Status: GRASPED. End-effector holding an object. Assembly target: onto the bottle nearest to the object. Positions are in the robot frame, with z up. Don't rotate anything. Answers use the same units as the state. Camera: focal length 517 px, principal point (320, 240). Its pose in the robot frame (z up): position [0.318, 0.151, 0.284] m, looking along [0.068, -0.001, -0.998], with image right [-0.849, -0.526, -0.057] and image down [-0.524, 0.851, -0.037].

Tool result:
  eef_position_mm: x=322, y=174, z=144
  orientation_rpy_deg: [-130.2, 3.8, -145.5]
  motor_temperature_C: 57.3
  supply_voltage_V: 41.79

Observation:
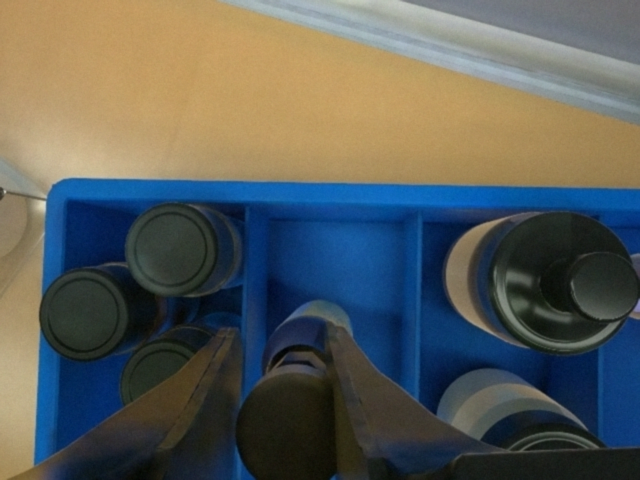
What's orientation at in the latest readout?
[-130.2, 3.8, -145.5]
